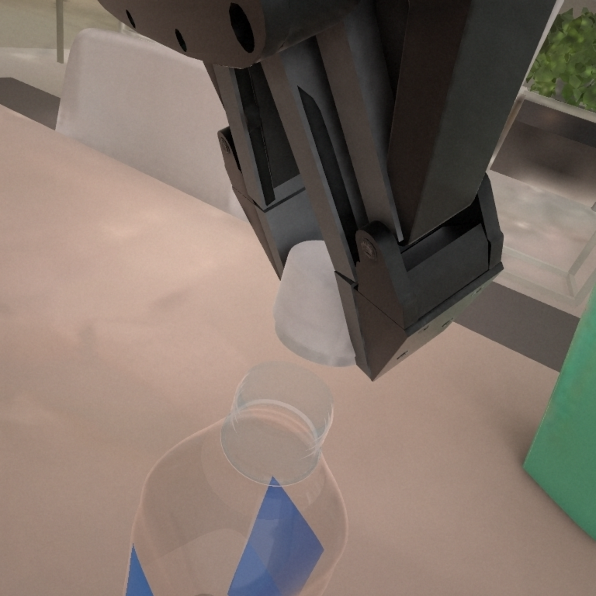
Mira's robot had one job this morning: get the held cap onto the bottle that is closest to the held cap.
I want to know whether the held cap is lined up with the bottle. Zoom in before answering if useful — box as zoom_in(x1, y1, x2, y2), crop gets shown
zoom_in(180, 240, 450, 510)
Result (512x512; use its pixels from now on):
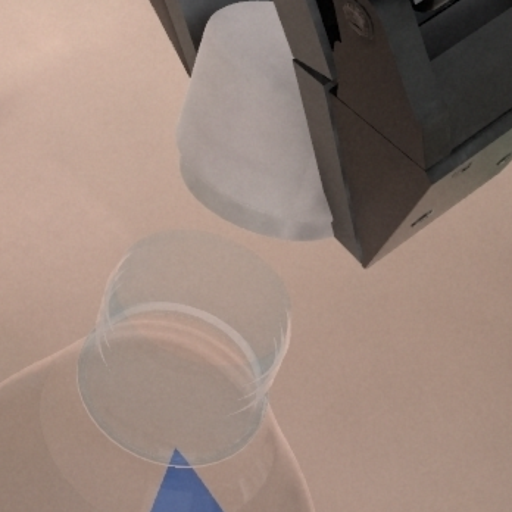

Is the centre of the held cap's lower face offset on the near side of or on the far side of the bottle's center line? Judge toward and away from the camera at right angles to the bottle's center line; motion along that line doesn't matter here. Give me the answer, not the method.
Far side

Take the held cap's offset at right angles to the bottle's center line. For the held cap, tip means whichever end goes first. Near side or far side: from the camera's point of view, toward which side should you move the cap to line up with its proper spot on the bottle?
Near side

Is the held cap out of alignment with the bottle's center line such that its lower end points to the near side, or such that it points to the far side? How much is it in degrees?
5° to the near side
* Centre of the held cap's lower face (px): [268, 183]
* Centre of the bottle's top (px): [201, 302]
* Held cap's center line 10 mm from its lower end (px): [286, 129]
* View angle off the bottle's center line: 46°
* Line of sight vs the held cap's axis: 59°
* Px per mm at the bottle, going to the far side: 5.1
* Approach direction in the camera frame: [-0.26, 0.81, 0.53]
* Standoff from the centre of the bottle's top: 7.3 mm
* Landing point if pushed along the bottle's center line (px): [255, 218]
